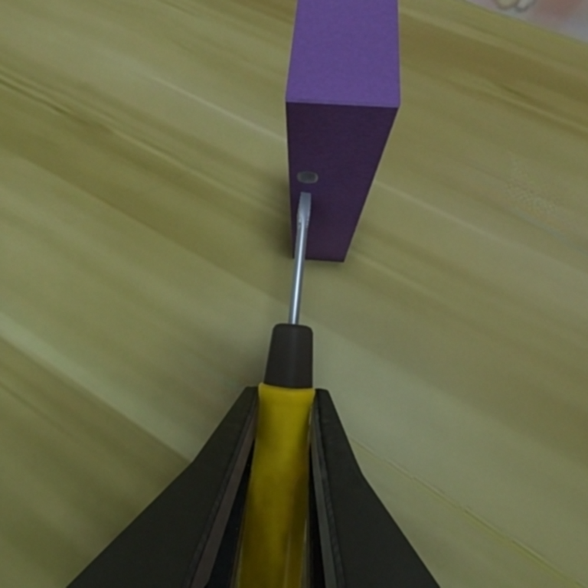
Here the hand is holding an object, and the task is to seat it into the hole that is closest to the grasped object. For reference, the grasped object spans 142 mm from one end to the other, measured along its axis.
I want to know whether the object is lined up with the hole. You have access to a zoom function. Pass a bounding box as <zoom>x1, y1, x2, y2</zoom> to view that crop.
<zoom>240, 150, 360, 270</zoom>
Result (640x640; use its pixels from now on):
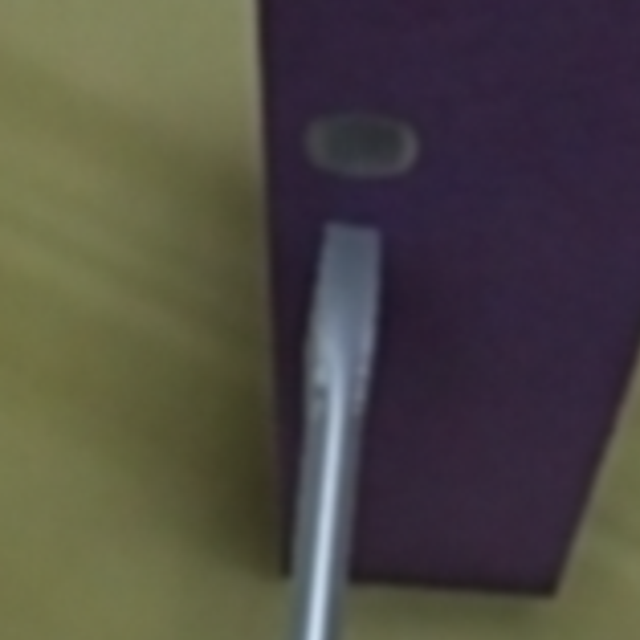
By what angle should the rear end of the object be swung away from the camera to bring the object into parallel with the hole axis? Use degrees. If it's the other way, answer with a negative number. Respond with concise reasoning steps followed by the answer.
If it were straight, the object would be seen about 54° from end-on
It's seen about 62° from end-on
Its rear end leans 62 - 54 = 8° farther from the camera, so its leading end points closer to the camera
Answer: -8
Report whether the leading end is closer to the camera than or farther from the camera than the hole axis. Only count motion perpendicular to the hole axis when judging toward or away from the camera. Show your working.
Leading end at (352, 229), hole at (360, 145)
Gap along the axis ≈ 0.7 mm
Pushed straight in, it lands at (353, 220)
Its miss has a component of 74.9 px farther from the camera
Scale that way ≈ 10.44 px/mm
Offset = 74.9 / 10.44 = 7.2 mm
Answer: Farther
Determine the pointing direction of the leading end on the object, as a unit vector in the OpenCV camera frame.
[0.10, -0.98, 0.16]
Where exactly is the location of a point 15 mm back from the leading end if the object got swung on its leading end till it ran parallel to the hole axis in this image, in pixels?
(334, 434)
